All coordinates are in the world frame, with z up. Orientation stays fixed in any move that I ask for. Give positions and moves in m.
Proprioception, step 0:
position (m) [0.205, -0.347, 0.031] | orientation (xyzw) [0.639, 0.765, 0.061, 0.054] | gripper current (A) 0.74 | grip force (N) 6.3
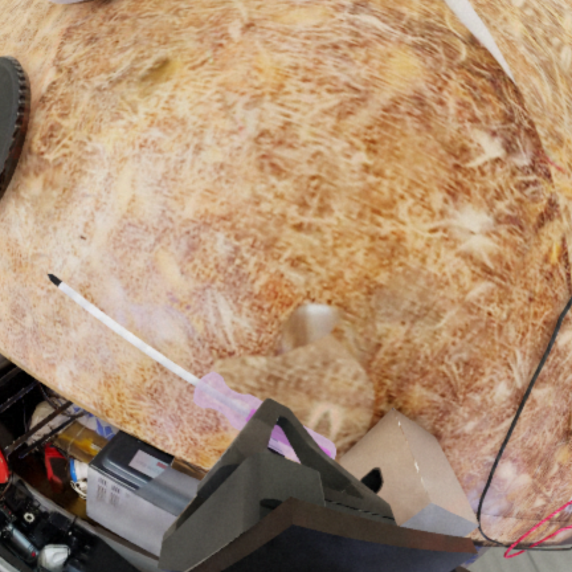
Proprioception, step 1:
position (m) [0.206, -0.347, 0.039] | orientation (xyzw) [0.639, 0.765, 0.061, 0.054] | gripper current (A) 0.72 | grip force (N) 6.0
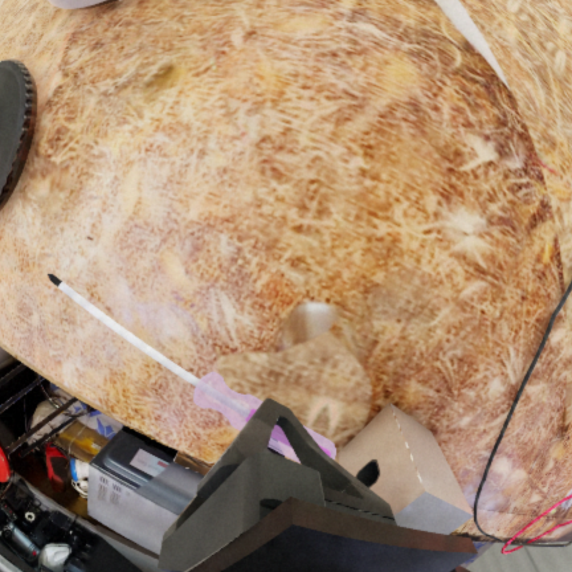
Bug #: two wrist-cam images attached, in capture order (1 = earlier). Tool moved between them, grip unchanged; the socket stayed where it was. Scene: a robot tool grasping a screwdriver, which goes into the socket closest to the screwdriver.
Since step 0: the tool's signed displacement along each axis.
[0.001, 0.000, 0.008]

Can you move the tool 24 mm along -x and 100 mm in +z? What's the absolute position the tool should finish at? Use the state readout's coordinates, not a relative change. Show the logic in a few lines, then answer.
Now at [0.206, -0.347, 0.039]
Move by [-0.024, 0.000, 0.100]
x: 0.206 - 0.024 = 0.182
y: -0.347 + 0.000 = -0.347
z: 0.039 + 0.100 = 0.139
Final answer: [0.182, -0.347, 0.139]
